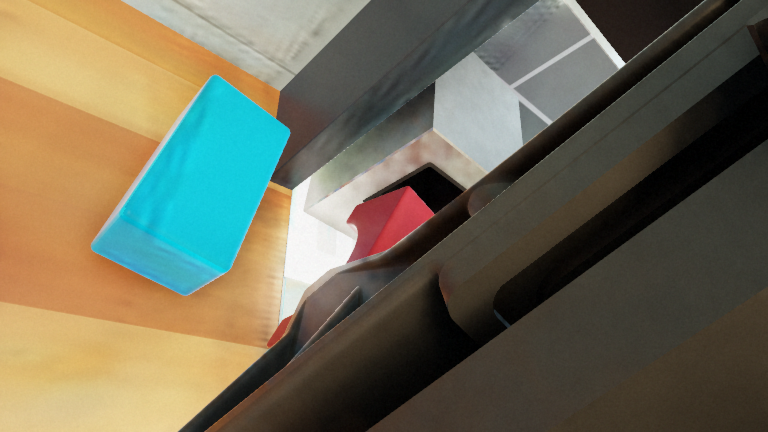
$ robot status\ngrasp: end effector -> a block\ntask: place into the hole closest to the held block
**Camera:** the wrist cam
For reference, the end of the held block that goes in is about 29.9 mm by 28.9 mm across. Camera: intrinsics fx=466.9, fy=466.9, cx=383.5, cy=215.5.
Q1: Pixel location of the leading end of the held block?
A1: [407, 223]
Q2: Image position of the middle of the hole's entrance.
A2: [427, 205]
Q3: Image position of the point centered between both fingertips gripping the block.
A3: [355, 311]
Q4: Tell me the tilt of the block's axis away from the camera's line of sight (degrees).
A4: 55°
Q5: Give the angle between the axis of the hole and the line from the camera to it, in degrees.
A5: 54°
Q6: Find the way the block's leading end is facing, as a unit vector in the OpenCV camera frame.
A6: [0.41, -0.71, 0.57]
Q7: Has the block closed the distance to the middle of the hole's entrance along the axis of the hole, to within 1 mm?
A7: no
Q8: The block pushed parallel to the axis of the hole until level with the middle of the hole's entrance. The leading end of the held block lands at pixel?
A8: [409, 201]
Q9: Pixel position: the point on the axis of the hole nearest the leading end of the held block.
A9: [426, 228]
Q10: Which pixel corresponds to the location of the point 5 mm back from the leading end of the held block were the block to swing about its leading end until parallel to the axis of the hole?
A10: [407, 235]
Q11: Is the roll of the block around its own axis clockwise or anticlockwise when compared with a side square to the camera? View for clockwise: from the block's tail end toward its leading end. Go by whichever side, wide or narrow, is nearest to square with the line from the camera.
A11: clockwise
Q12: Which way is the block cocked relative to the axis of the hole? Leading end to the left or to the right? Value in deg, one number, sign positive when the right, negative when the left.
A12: 19
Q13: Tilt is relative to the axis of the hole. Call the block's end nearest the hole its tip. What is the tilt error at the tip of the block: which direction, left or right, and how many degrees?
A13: Right, 19°
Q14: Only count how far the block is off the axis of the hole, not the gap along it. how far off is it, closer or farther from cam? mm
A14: closer, 2 mm
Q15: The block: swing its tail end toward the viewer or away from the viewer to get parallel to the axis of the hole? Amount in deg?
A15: away, 4°
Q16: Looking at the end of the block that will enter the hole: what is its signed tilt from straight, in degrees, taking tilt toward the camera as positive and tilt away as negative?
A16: -4°
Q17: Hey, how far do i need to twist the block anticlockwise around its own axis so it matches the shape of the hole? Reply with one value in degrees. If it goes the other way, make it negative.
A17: 1
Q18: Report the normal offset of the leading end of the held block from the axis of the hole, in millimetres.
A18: 7 mm
